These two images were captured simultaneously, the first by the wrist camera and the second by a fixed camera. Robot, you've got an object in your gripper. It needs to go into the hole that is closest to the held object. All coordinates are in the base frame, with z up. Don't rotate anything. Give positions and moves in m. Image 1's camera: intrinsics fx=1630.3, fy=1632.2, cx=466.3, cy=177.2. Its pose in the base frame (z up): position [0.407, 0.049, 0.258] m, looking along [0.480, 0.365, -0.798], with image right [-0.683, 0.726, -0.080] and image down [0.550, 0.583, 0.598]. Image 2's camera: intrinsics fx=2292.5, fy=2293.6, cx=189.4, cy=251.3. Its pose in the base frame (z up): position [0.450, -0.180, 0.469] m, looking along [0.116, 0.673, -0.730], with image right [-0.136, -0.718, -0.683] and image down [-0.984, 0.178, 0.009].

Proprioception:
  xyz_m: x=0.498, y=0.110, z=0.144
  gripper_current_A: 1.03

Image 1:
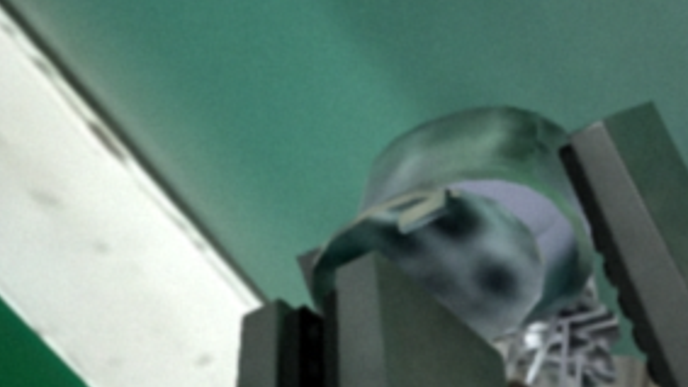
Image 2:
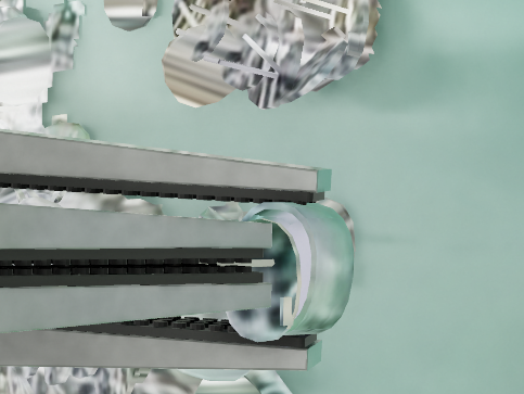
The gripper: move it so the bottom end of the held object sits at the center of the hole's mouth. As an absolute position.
x=0.502, y=0.118, z=0.131

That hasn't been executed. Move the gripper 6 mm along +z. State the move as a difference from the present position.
x=0.000, y=0.000, z=0.006

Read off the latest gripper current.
1.03 A
